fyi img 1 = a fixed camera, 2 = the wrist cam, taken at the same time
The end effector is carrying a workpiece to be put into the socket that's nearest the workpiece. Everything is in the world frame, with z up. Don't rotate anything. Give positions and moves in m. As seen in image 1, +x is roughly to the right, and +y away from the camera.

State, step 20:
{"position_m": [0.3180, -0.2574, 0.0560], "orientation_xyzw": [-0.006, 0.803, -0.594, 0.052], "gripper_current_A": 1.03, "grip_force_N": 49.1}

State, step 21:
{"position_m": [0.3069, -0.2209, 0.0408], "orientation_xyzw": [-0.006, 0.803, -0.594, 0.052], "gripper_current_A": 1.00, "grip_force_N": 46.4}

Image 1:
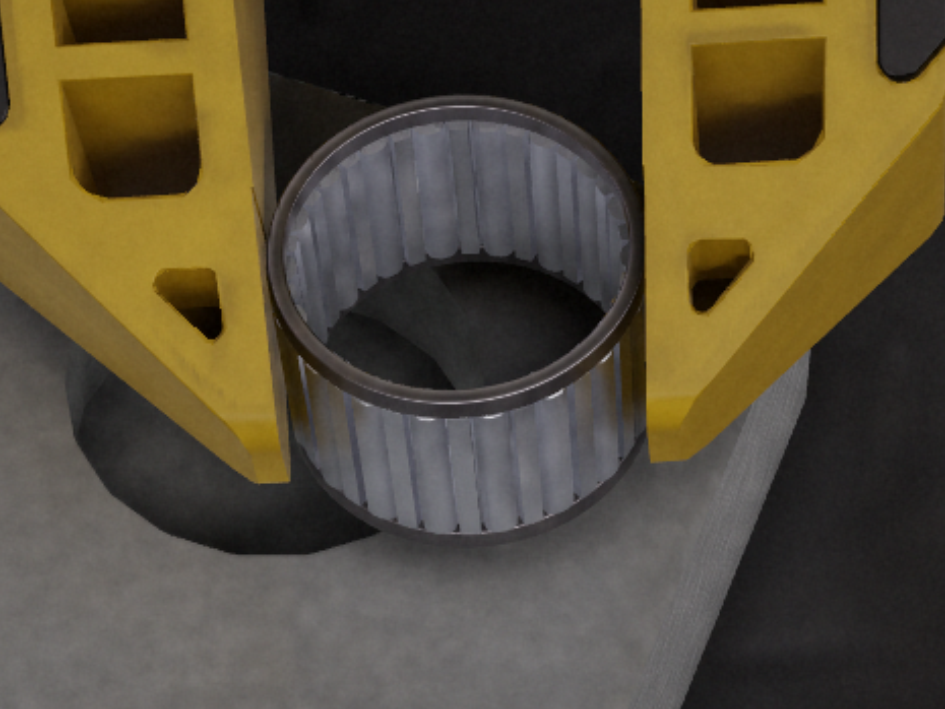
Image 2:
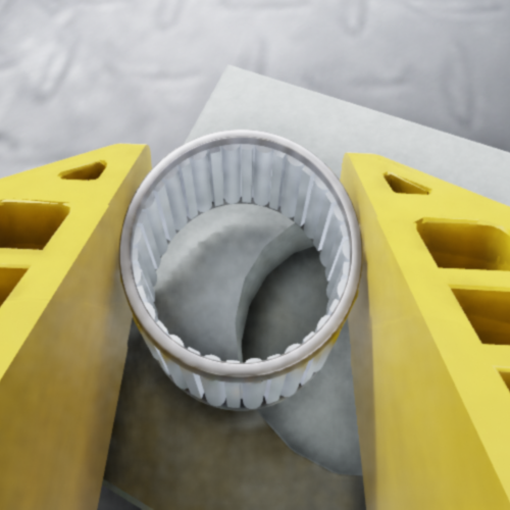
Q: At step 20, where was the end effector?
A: [0.3180, -0.2574, 0.0560]

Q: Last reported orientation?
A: [-0.006, 0.803, -0.594, 0.052]

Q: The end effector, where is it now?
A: [0.3069, -0.2209, 0.0408]

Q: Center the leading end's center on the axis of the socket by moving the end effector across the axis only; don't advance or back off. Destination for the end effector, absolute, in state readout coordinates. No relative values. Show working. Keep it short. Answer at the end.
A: Now at [0.3069, -0.2209, 0.0408]
Move by [-0.0174, 0.0027, 0.0000]
x: 0.3069 - 0.0174 = 0.2895
y: -0.2209 + 0.0027 = -0.2182
z: 0.0408 + 0.0000 = 0.0408
Answer: [0.2895, -0.2182, 0.0408]
